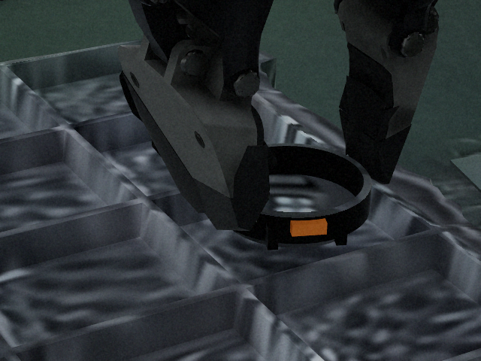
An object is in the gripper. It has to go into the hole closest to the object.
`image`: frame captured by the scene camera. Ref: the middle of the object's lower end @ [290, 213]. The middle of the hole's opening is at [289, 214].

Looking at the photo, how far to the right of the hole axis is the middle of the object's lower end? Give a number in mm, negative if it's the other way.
0

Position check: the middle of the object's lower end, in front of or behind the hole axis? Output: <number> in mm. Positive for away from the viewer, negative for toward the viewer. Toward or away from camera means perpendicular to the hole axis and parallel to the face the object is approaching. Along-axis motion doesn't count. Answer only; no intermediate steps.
-7

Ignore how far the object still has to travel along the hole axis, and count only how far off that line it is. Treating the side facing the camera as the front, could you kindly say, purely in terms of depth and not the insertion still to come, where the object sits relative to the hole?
In front of it

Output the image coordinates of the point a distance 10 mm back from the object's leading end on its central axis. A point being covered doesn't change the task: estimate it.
[291, 183]

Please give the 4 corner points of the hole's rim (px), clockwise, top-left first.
[150, 200], [331, 155], [431, 229], [240, 283]

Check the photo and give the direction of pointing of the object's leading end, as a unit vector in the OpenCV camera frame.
[-0.02, 0.89, 0.46]

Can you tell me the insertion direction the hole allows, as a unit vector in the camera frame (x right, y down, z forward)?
[-0.02, 0.88, 0.47]

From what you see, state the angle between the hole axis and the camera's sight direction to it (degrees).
61

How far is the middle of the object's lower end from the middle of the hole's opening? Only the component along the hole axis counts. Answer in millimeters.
4 mm

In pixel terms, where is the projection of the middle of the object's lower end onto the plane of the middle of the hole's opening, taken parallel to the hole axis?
[289, 225]

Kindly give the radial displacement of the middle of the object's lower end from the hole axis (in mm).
7
